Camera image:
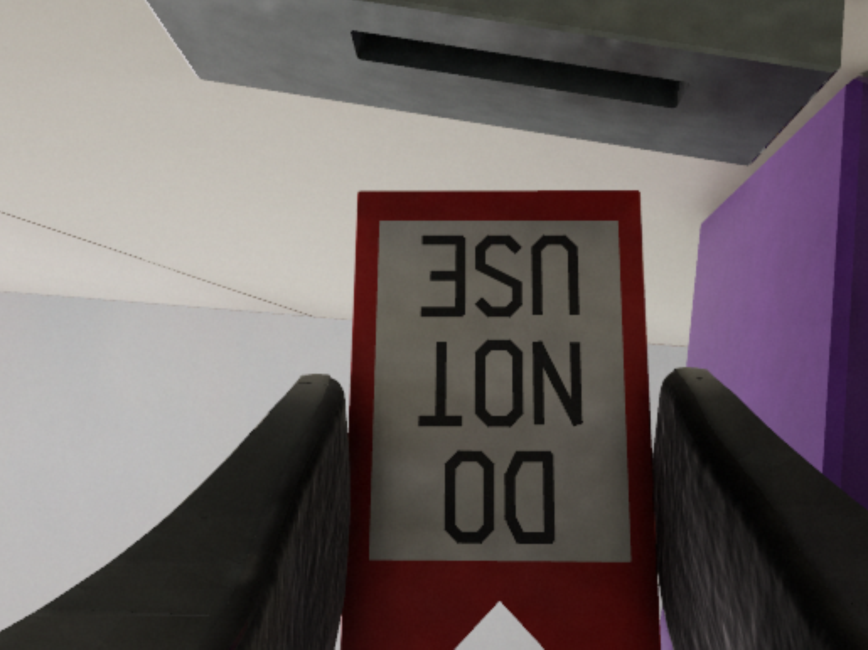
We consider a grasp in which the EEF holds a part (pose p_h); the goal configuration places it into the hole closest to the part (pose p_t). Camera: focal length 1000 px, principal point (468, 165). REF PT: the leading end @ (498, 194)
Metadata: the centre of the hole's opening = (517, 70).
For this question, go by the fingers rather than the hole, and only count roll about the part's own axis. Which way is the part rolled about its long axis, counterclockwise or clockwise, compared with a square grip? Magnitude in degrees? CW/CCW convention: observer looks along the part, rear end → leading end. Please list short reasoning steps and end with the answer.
Across its leading end, its midline runs from (359, 195) to (638, 194)
Square in the fingers, that would run from (359, 194) to (637, 195)
So it's rolled about 1° counterclockwise
Answer: counterclockwise, 1°

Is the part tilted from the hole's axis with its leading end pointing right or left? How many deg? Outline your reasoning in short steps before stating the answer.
Leading end at (498, 194)
50 mm back along its center line: (499, 614)
If it were straight, that would be at (430, 608)
The difference has a component of 69.5 px right
At about 8.71 px/mm, that's 69.5 / 8.71 = 8.0 mm
Its rear end leans asin(8.0 / 50) = 9° that way, so its leading end points left
Answer: left, 9°

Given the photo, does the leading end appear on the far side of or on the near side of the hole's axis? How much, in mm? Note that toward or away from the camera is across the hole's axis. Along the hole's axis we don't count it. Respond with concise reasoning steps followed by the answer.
Leading end at (498, 194), hole at (517, 70)
Gap along the axis ≈ 11.5 mm
Pushed straight in, it lands at (511, 112)
Its miss has a component of 42.1 px to the far side
Scale that way ≈ 2.91 px/mm
Offset = 42.1 / 2.91 = 14.5 mm
Answer: far side, 14.5 mm

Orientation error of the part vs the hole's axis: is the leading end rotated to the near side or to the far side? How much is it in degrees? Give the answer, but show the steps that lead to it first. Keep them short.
If it were straight, the part would be seen about 75° from end-on
It's seen about 75° from end-on
Its rear end leans 75 - 75 = 0°
Answer: 0°

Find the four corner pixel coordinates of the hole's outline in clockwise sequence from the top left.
(349, 29), (690, 82), (675, 108), (357, 59)

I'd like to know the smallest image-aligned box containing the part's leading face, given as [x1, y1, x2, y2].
[357, 189, 640, 199]

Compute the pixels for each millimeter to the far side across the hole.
3.3

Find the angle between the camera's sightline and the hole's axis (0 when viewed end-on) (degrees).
67°

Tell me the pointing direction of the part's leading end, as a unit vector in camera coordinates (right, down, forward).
[0.01, -0.96, 0.28]

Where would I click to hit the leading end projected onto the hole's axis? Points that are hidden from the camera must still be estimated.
(502, 161)

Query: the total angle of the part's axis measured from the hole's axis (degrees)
9°
